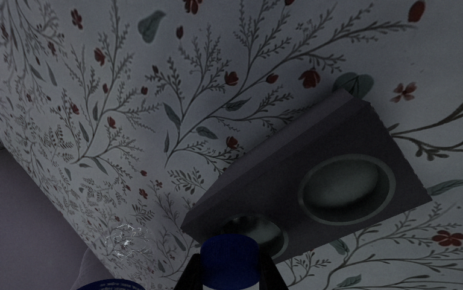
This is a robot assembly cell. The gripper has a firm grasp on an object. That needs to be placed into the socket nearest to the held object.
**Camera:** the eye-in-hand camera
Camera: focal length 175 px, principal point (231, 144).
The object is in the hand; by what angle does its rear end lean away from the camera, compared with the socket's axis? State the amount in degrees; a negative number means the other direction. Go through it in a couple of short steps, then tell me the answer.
If it were straight, the object would be seen about 56° from end-on
It's seen about 63° from end-on
Its rear end leans 63 - 56 = 7° away from the camera, so its leading end points towards the camera
=> +7
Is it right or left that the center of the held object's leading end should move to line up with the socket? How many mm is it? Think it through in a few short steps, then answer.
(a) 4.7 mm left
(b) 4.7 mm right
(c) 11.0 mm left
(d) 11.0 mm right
Leading end at (229, 250), socket at (251, 239)
Gap along the axis ≈ 7.1 mm
Pushed straight in, it lands at (231, 237)
Its miss has a component of 20.2 px left
Scale that way ≈ 1.84 px/mm
Offset = 20.2 / 1.84 = 11.0 mm
=> d
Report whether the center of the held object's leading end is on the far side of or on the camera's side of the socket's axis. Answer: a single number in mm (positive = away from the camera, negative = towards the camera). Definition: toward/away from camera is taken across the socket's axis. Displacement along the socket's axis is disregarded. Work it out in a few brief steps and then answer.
Leading end at (229, 250), socket at (251, 239)
Gap along the axis ≈ 7.1 mm
Pushed straight in, it lands at (231, 237)
Its miss has a component of 0.7 px away from the camera
Scale that way ≈ 1.24 px/mm
Offset = 0.7 / 1.24 = 0.6 mm
=> +0.6
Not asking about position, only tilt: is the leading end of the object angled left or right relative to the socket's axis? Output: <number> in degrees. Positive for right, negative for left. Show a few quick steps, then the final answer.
Leading end at (229, 250)
10 mm back along its center line: (230, 272)
If it were straight, that would be at (227, 271)
The difference has a component of 3.1 px right
At about 2.16 px/mm, that's 3.1 / 2.16 = 1.4 mm
Its rear end leans asin(1.4 / 10) = 8° that way, so its leading end points left
=> -8
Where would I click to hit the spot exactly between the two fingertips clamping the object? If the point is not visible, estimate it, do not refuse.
(230, 264)
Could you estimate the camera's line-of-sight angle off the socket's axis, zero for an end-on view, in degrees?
53
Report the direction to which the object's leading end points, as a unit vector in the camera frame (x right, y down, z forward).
[-0.03, -0.53, 0.85]
